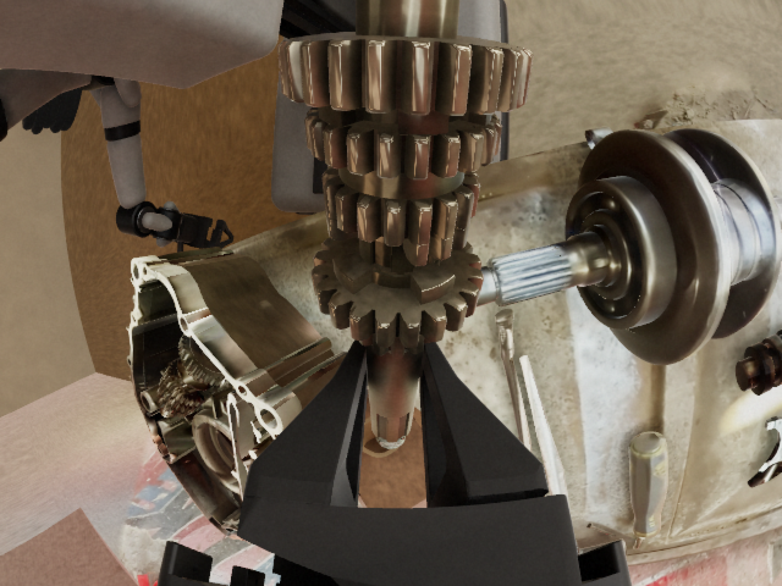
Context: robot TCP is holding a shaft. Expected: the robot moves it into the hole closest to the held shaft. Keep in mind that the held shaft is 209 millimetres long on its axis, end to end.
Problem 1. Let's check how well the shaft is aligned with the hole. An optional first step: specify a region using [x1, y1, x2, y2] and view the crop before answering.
[330, 340, 470, 480]
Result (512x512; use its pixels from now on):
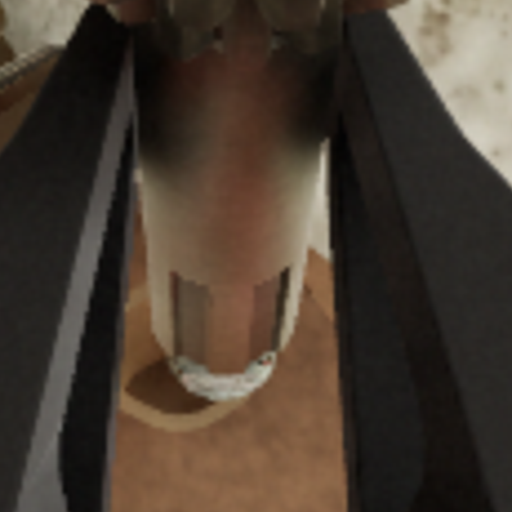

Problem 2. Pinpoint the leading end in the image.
(220, 351)

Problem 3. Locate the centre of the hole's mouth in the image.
(178, 351)

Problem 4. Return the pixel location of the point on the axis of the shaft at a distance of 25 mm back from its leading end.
(223, 285)

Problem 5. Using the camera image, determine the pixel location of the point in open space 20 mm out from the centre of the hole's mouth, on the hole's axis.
(176, 302)

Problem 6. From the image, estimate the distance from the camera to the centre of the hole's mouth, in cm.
21.3 cm

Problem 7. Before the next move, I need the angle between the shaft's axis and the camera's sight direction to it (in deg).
22°

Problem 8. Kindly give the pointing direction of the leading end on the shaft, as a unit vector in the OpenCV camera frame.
[-0.02, 0.71, 0.70]

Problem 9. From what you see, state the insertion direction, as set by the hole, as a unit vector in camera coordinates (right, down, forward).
[-0.01, 0.70, 0.71]

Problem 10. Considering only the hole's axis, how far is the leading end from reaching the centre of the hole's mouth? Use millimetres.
9.7 mm

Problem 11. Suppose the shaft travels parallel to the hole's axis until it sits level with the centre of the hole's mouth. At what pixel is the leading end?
(220, 373)

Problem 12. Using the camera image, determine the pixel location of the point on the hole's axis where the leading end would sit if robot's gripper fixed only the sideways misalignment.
(177, 328)

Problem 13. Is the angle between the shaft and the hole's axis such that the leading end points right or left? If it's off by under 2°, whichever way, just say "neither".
neither

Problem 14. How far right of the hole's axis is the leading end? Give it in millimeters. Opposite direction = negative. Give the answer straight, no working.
6.7

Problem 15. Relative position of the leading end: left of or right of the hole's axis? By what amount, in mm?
Right, 6.7 mm

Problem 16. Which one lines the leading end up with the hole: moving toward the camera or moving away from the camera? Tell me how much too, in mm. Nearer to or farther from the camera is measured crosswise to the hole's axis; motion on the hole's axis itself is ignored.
Away, 4.0 mm

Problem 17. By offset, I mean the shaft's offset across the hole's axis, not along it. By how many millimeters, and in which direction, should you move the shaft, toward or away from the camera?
4.0 mm away from the camera
